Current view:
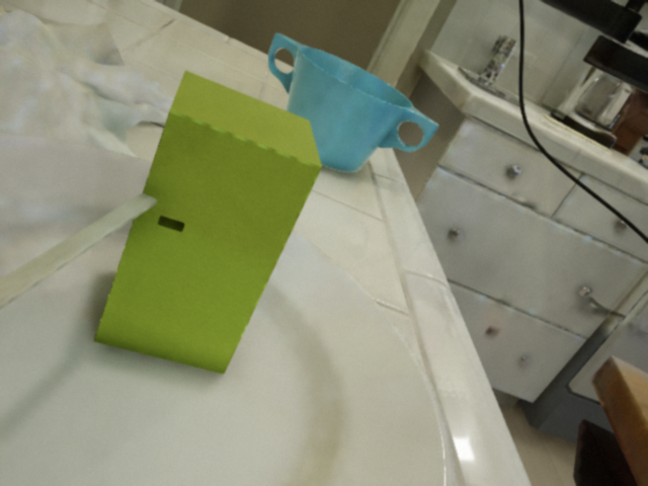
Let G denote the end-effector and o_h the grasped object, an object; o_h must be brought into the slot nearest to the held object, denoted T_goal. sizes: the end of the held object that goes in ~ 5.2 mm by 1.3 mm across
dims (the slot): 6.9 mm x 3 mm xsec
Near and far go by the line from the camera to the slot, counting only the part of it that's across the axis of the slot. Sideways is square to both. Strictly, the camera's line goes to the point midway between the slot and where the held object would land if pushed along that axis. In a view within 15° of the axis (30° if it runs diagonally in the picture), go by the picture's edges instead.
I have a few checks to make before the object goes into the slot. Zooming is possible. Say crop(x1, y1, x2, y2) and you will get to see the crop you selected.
crop(80, 130, 210, 260)
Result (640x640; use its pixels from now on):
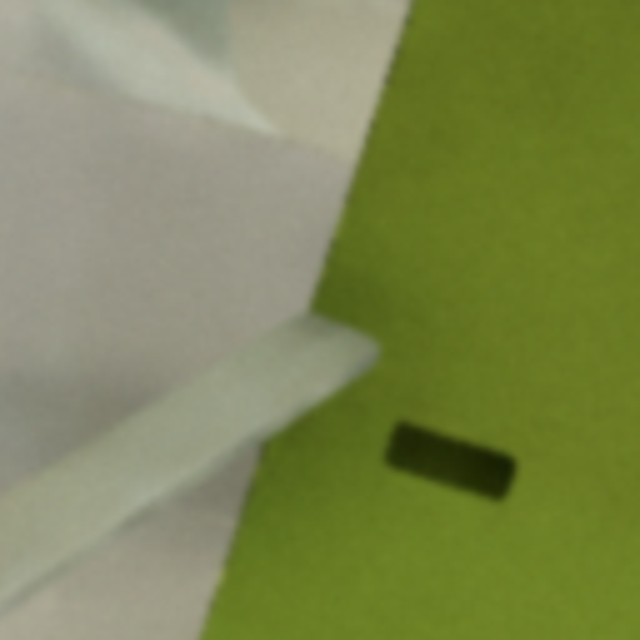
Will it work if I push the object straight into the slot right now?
Not yet. Swing the object's back end 19.2° right, pivoting on its leading end. Roll it 4.4° clockwise, as seen from its back end. Shift the object 7.3 mm right and 6.4 mm away from the camera. Then guide it straight in.
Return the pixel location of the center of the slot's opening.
x=450, y=461
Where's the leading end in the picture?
x=342, y=336
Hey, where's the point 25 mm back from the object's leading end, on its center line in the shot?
x=84, y=496
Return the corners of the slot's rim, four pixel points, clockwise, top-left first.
x=396, y=419, x=520, y=459, x=504, y=503, x=380, y=464
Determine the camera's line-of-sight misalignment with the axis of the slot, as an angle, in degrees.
29.1°
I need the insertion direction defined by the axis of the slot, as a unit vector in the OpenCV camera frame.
[-0.11, -0.50, 0.86]
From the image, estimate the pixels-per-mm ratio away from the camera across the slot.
15.8
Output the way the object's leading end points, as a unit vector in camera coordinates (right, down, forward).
[0.19, -0.36, 0.91]
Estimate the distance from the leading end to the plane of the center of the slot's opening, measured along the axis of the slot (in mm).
1.3 mm
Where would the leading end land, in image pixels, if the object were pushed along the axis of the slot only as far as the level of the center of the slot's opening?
x=345, y=325
